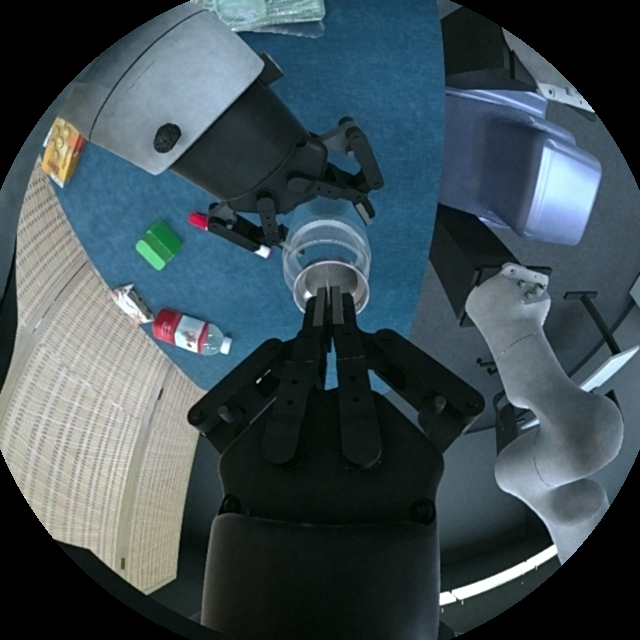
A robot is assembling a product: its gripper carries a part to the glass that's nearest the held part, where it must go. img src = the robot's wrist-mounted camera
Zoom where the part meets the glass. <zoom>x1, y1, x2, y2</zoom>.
<zoom>250, 200, 410, 360</zoom>
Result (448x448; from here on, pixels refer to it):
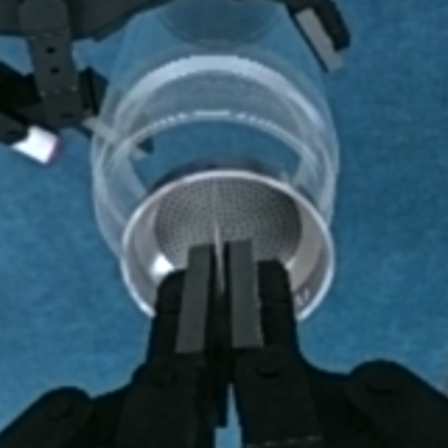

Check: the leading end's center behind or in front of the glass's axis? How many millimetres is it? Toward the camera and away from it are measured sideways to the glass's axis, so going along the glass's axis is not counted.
Behind, 2 mm

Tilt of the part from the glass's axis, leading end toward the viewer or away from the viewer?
Away

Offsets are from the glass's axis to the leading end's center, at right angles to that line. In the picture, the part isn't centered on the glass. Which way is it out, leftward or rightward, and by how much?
Rightward, 4 mm

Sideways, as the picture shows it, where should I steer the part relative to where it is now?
Further left

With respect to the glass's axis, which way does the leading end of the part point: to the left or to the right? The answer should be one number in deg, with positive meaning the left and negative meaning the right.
-1

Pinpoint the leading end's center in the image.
(228, 230)

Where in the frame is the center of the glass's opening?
(213, 213)

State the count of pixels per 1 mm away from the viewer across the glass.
3.0

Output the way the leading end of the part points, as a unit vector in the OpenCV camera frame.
[0.05, -0.68, 0.73]

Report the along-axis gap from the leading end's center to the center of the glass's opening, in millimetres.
4 mm

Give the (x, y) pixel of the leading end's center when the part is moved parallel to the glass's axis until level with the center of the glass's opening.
(228, 220)
